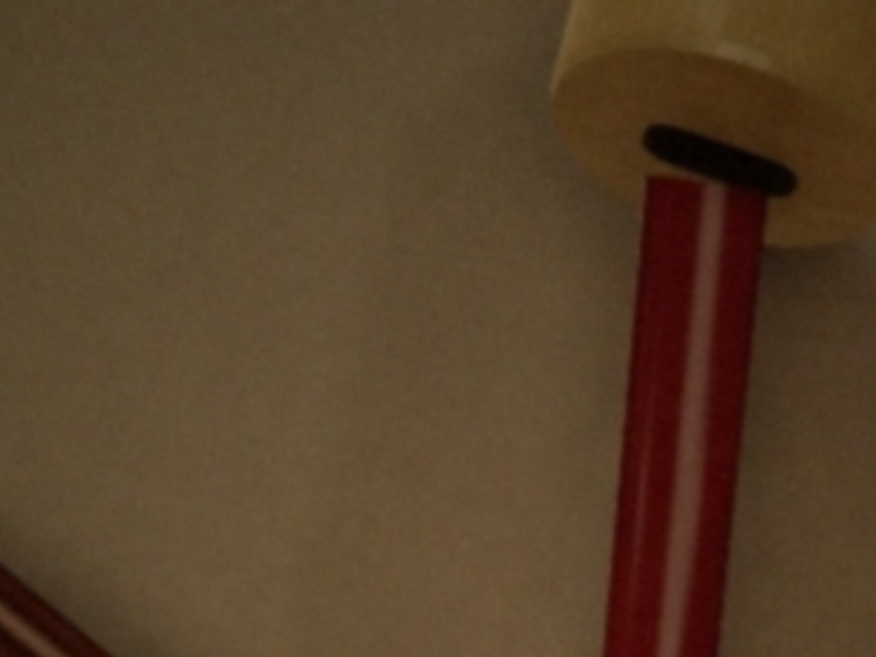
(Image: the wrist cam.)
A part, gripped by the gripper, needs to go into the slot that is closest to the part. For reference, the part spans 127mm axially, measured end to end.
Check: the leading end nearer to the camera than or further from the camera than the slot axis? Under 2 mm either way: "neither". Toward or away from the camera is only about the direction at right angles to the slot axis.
Nearer
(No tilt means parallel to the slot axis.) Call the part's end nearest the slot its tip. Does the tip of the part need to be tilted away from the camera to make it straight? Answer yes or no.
yes
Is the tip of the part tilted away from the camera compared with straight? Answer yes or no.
no
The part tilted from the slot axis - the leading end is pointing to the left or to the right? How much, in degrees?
Left, 10 deg
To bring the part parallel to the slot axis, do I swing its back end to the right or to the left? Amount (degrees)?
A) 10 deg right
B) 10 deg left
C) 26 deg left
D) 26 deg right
B
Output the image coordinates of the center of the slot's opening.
(720, 162)
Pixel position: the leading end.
(707, 187)
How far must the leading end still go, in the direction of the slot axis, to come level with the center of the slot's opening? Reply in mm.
3 mm
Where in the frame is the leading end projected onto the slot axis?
(704, 220)
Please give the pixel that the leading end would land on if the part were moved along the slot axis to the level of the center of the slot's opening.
(723, 125)
